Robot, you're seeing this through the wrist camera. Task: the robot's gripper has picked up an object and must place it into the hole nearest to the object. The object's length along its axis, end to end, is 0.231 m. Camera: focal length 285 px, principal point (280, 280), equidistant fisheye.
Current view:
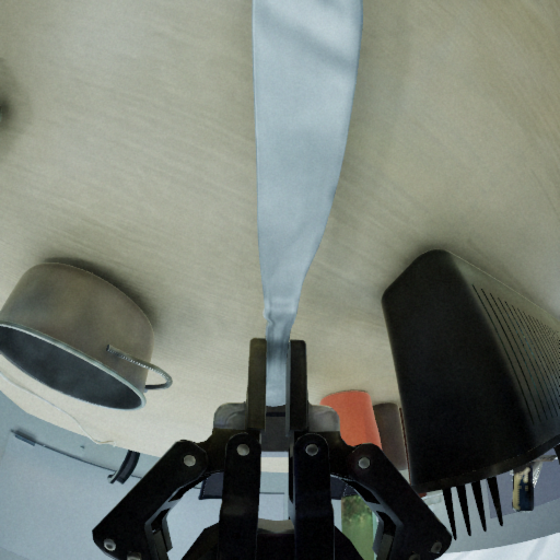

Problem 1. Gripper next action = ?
Shift the object 5.2 mm to the right. Then push it straight in.
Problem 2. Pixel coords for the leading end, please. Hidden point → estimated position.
(272, 404)
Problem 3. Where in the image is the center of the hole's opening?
(278, 414)
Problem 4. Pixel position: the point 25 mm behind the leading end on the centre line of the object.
(273, 392)
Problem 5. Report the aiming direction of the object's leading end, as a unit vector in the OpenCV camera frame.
[-0.05, 0.67, 0.74]
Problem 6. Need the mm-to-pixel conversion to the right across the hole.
1.3
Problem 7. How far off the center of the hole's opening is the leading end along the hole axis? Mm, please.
Unclear at this size: roughly 7 to 30 mm. A closer look would settle it.
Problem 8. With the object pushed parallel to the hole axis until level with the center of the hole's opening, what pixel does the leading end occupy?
(271, 413)
